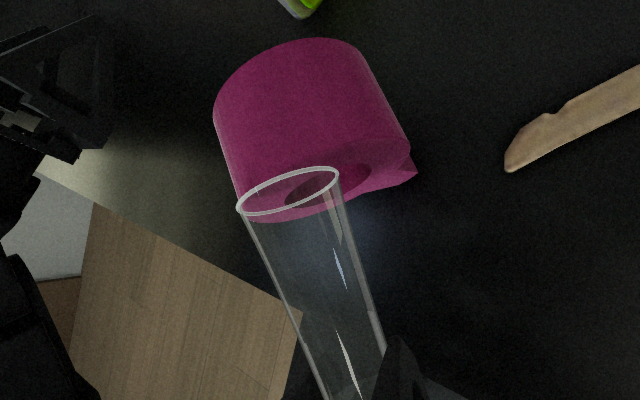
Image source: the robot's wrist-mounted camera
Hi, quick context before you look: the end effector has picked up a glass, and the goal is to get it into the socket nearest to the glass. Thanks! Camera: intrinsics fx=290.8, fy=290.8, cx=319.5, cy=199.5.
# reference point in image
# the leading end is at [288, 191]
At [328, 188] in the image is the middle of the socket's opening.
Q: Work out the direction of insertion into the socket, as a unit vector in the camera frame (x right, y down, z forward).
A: [-0.36, -0.89, 0.27]
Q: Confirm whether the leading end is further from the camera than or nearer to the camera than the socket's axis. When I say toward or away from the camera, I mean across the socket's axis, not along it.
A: nearer
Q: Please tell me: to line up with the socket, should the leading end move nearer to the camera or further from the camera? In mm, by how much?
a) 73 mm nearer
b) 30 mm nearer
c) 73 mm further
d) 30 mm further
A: d
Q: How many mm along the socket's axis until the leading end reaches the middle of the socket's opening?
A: 4 mm
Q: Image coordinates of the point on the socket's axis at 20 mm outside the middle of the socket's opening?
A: [342, 221]
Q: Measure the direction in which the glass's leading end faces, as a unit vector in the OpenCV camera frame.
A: [-0.36, -0.91, 0.23]
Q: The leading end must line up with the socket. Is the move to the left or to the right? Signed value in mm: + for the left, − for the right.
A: -19
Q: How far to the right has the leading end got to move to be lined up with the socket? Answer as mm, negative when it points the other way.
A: 19
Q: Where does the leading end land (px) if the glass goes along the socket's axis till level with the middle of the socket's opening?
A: [285, 184]
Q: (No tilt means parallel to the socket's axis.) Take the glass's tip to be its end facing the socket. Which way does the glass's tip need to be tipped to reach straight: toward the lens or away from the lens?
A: Away from the lens, by 2.5°.
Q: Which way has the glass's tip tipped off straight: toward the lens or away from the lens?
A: Toward the lens, by 2.5°.
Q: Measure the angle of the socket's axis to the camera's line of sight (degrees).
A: 72.9°
